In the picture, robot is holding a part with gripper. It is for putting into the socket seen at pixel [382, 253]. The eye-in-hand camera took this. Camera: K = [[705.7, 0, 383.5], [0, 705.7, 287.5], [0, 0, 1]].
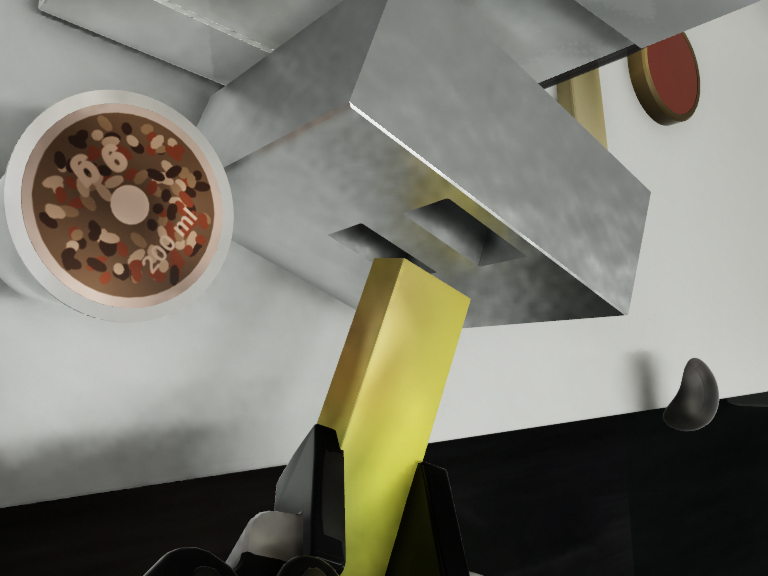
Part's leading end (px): (423, 276)
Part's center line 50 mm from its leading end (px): (359, 469)
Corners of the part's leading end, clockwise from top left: (371, 256), (405, 253), (474, 296), (439, 296)
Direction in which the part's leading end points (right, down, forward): [0.32, -0.91, 0.26]
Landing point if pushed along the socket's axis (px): (428, 260)
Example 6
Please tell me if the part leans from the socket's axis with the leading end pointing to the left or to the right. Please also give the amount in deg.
Right, 1 degree
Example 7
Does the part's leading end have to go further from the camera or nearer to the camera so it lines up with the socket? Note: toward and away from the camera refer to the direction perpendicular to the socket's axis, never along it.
Further
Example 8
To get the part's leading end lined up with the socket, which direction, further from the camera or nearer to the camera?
Further
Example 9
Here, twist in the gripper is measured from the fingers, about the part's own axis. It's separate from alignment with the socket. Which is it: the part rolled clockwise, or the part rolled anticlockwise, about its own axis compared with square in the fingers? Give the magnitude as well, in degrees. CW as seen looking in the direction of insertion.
Clockwise, 17 degrees
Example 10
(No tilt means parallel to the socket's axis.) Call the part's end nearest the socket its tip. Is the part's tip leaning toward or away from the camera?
It's leaning toward the camera.
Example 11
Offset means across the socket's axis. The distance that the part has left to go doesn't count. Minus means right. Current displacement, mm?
-11.9 mm
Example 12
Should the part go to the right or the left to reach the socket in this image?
The left
